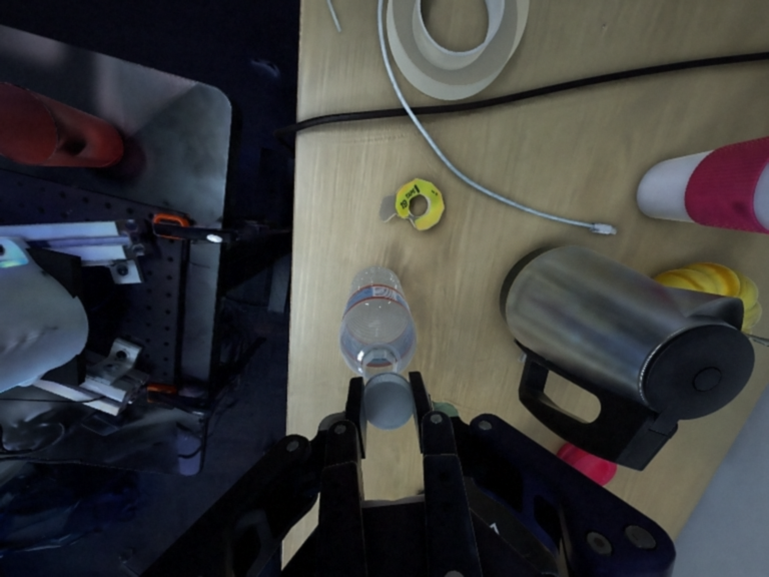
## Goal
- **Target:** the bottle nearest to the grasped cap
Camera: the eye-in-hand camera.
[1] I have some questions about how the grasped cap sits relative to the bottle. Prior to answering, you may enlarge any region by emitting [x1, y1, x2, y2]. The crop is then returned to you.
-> [340, 330, 450, 440]
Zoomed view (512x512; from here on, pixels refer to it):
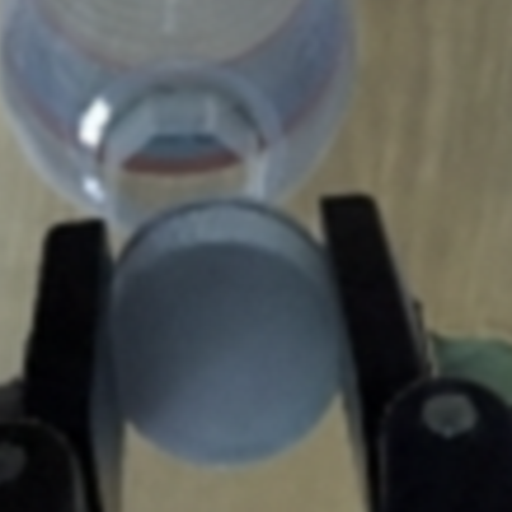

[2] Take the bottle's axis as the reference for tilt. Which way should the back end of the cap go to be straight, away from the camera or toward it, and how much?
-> Away from the camera, 13 degrees.

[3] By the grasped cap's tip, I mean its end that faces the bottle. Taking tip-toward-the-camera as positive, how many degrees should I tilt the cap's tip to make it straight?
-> 13 degrees

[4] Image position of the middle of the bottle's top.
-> x=183, y=194

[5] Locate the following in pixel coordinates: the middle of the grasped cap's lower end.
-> x=222, y=307

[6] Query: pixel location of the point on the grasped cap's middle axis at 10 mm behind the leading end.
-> x=224, y=346

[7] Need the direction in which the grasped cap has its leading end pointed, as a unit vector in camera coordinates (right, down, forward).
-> [-0.01, -0.07, 1.00]

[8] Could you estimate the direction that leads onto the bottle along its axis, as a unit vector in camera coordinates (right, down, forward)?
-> [-0.04, -0.29, 0.96]

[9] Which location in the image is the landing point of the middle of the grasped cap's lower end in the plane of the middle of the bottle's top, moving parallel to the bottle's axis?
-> x=212, y=188
